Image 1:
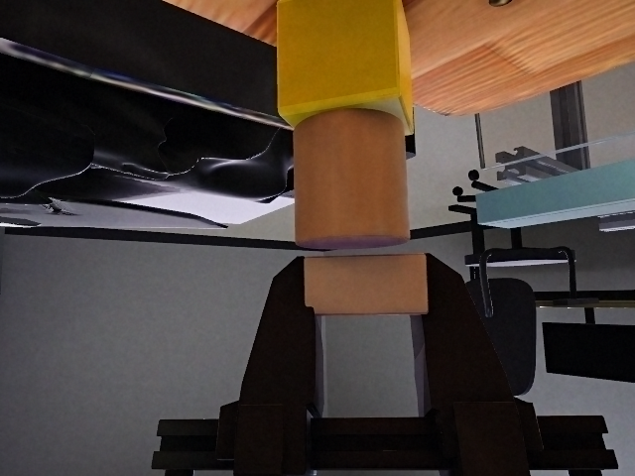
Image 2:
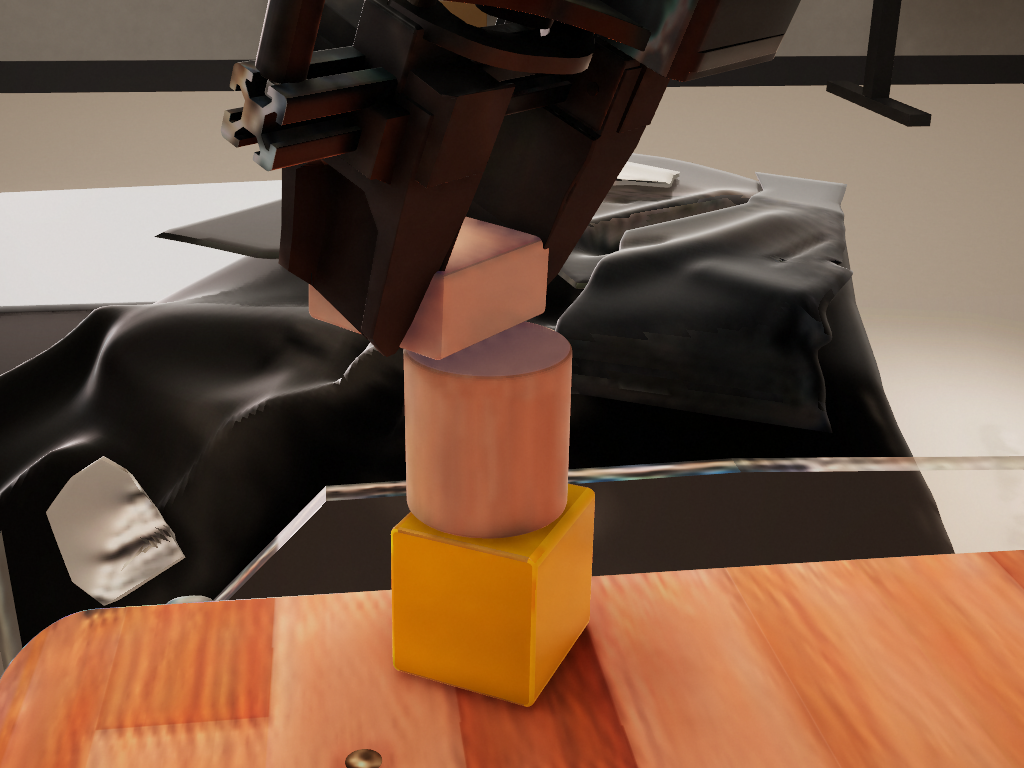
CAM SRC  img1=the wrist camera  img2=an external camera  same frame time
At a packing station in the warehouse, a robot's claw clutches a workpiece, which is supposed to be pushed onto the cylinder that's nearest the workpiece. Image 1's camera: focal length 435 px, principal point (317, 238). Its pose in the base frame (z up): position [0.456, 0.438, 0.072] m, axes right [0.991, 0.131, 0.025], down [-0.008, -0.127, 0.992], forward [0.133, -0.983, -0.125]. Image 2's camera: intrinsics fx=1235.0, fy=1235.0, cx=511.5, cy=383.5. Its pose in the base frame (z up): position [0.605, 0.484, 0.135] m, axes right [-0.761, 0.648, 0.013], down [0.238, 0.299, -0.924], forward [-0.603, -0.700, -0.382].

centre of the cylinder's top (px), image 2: (487, 344)
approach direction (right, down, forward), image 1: [-0.02, -0.99, 0.13]
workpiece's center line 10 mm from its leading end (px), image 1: (365, 297)
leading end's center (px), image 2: (428, 315)
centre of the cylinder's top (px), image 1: (352, 243)
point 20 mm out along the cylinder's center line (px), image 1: (355, 323)
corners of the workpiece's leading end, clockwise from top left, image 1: (303, 255), (426, 252), (413, 265), (316, 267)
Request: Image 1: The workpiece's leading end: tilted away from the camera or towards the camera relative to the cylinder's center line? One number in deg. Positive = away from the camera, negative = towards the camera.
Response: 3
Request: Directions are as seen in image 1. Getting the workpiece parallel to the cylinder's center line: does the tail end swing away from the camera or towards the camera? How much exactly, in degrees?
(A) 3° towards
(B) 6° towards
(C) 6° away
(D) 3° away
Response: D
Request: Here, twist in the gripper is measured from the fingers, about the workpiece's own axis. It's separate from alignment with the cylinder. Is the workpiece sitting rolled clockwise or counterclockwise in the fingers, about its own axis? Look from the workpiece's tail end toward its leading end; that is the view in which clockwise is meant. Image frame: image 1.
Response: counterclockwise
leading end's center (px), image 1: (364, 261)
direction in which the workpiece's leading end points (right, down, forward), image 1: [-0.01, -0.99, 0.17]
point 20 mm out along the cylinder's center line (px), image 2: (488, 231)
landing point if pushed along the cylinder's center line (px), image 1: (363, 247)
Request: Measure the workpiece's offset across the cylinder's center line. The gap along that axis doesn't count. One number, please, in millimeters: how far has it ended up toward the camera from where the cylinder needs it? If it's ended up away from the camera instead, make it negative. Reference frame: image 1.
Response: -10.8 mm
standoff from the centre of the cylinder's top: 3.7 mm
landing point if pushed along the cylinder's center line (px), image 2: (428, 336)
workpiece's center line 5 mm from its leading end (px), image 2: (429, 288)
